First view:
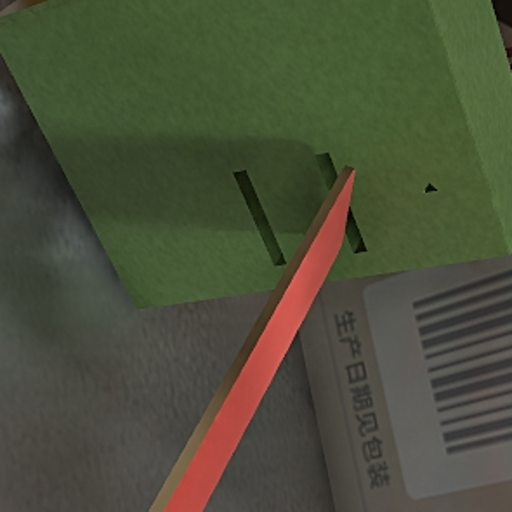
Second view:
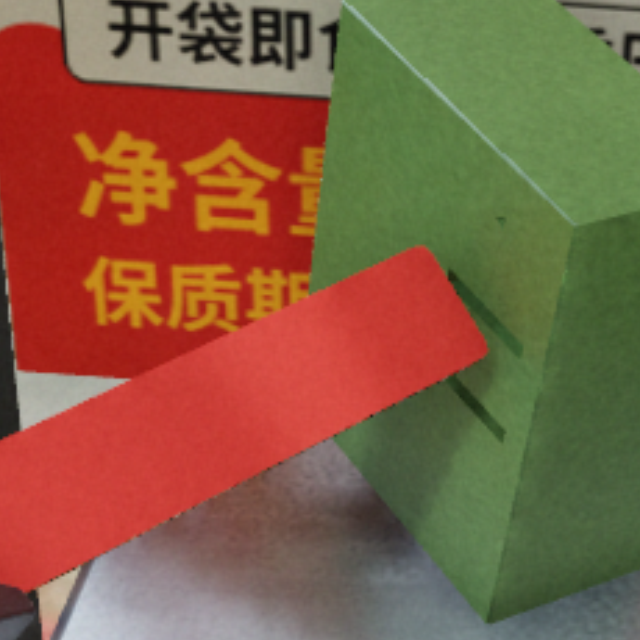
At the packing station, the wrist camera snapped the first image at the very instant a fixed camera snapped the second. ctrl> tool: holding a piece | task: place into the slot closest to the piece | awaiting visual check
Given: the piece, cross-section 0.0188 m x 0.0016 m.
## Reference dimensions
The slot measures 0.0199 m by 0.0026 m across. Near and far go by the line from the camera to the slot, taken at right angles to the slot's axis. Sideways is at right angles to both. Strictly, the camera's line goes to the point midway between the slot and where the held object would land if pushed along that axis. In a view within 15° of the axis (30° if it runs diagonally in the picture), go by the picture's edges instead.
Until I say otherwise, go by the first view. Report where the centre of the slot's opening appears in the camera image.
(341, 204)
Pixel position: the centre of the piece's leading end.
(344, 205)
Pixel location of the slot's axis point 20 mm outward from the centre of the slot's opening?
(306, 269)
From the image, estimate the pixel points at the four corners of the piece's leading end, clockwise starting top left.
(346, 161), (356, 164), (342, 245), (333, 242)
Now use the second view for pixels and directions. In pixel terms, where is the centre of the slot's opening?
(484, 313)
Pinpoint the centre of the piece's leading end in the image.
(456, 299)
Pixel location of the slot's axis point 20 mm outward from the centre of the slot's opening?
(366, 345)
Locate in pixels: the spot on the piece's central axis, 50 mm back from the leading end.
(164, 442)
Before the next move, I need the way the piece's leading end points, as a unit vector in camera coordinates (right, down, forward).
[0.76, -0.44, 0.48]
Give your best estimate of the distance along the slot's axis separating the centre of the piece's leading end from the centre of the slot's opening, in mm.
4.1 mm
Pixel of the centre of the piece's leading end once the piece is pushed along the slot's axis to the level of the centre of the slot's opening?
(480, 293)
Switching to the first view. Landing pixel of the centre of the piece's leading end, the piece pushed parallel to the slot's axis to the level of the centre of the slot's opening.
(350, 193)
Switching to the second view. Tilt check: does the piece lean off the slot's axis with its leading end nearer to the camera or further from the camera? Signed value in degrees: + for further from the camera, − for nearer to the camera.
0.4
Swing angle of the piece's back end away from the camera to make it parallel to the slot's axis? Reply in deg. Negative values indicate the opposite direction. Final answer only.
0.4
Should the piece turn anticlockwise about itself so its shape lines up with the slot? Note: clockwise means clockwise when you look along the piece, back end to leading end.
yes
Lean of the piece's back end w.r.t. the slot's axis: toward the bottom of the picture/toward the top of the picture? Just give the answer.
down
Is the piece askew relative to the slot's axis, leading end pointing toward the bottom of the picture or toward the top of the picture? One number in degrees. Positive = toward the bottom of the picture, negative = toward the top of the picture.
-9.6
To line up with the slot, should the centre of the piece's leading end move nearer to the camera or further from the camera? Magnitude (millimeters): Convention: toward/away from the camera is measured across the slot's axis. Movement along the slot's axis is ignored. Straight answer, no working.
further, 0.4 mm
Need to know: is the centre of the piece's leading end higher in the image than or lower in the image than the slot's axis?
higher
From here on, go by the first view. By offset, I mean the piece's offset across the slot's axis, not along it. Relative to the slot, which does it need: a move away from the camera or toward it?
away
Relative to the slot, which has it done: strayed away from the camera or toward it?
toward
